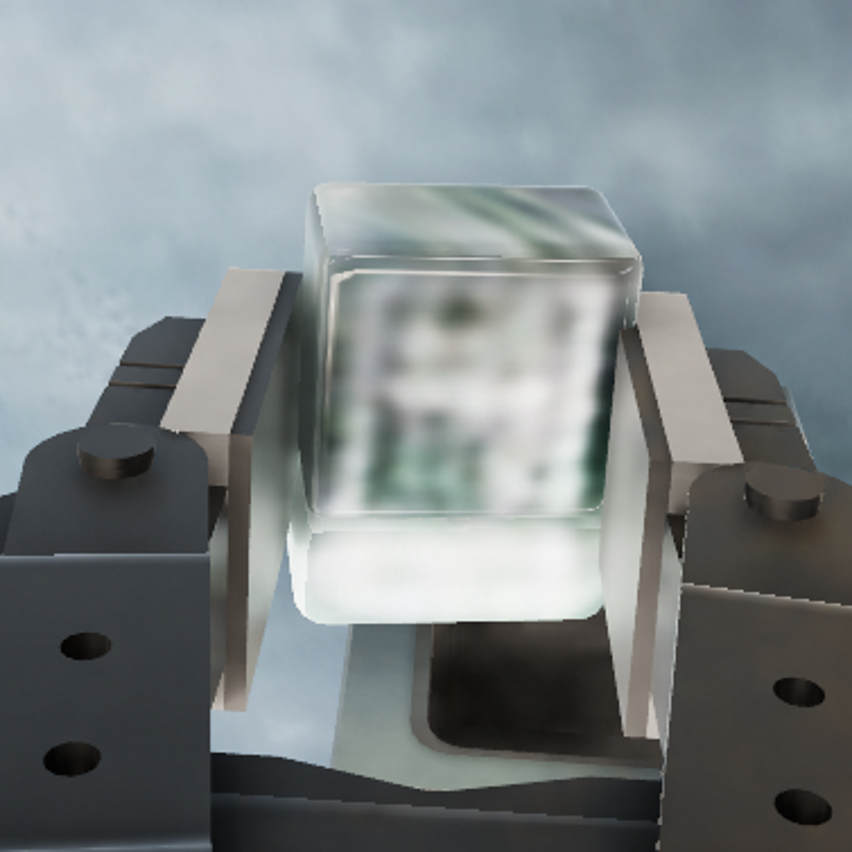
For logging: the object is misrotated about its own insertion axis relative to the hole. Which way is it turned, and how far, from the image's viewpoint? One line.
counterclockwise 10.1 degrees
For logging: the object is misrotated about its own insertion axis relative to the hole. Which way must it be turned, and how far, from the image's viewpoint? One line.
clockwise 10.1 degrees
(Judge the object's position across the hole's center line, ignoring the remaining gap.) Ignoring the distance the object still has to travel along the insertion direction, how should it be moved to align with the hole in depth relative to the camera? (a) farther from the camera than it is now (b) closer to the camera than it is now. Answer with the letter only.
a
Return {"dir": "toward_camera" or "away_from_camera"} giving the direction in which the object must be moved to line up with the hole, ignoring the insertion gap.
{"dir": "away_from_camera"}
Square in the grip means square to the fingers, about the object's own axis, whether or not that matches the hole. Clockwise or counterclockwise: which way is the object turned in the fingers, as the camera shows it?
counterclockwise
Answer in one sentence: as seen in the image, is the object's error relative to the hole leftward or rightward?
Its error is leftward.
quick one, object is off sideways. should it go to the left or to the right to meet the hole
to the right
